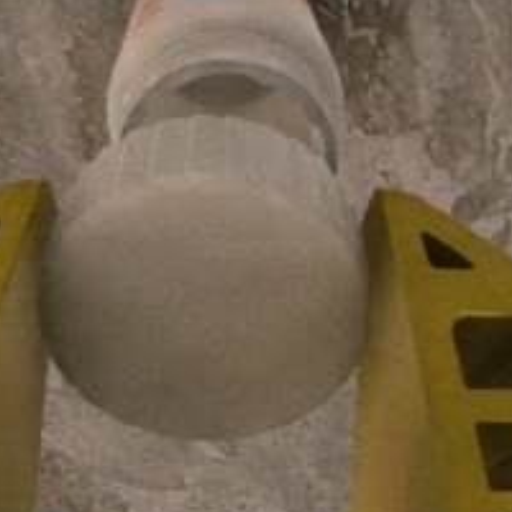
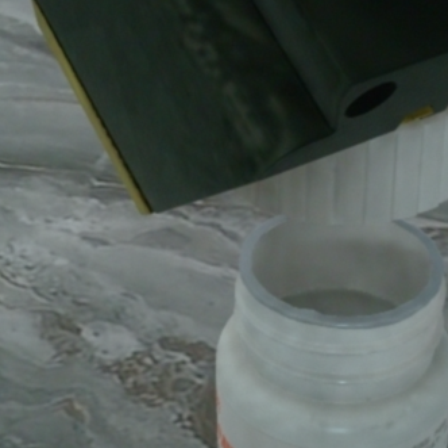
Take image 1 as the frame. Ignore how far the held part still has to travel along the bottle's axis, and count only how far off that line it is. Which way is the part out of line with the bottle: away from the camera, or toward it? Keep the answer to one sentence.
It is out of line away from the camera.
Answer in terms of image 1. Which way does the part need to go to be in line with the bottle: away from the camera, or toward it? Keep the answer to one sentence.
It needs to go toward the camera.
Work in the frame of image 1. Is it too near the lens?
No
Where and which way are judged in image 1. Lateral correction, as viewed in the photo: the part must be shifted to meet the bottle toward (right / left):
Right
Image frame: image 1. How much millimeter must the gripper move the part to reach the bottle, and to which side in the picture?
2.9 mm to the right
